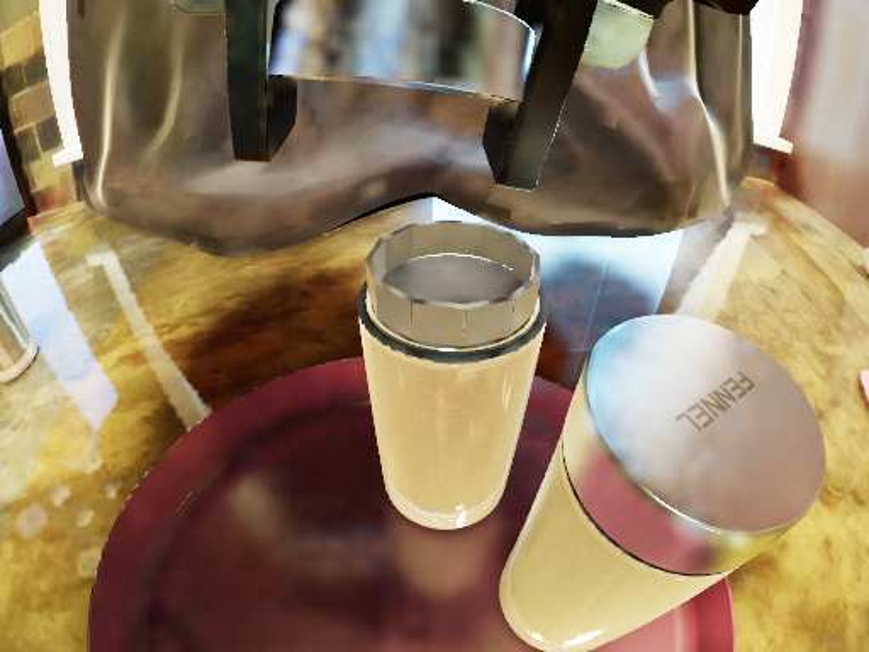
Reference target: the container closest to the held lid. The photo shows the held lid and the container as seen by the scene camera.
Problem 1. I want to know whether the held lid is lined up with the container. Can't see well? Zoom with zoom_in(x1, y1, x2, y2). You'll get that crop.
zoom_in(160, 0, 630, 470)
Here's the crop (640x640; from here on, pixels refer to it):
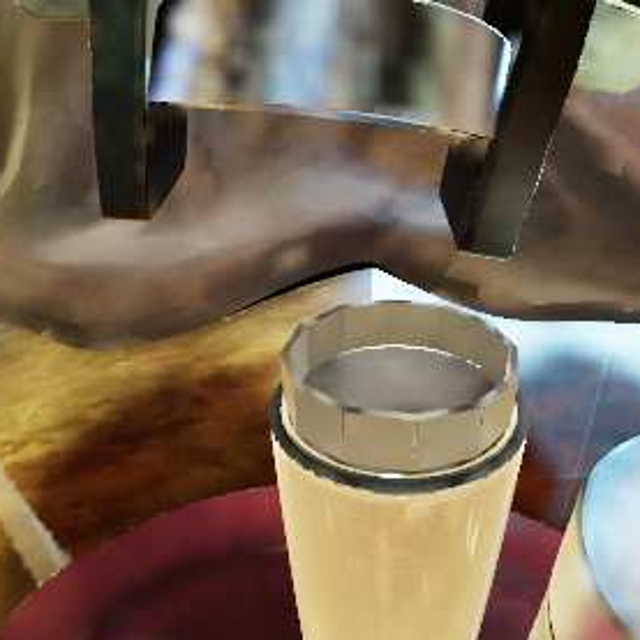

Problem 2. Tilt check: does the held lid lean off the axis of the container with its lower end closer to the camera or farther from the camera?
Closer

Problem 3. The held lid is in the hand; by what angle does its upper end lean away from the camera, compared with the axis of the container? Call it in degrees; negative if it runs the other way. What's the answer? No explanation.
8

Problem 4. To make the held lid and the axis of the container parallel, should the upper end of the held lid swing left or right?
Left

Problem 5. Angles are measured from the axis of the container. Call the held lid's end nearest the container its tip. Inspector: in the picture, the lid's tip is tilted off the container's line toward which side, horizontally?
Left

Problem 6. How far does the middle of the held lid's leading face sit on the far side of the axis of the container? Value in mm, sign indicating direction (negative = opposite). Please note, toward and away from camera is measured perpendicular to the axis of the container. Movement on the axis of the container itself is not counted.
-2.7

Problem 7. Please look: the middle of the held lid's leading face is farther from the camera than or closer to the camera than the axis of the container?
Closer
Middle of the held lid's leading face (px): [321, 114]
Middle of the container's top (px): [401, 348]
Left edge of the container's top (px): [280, 349]
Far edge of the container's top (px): [396, 298]
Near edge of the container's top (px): [409, 420]
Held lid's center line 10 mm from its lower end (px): [332, 39]
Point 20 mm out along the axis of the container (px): [405, 225]
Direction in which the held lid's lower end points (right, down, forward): [-0.14, 0.85, 0.51]

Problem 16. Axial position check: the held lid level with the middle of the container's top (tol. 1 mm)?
No
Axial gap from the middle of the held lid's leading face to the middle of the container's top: 36.1 mm
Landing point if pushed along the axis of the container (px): [329, 357]
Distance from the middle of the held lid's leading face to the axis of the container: 11.4 mm
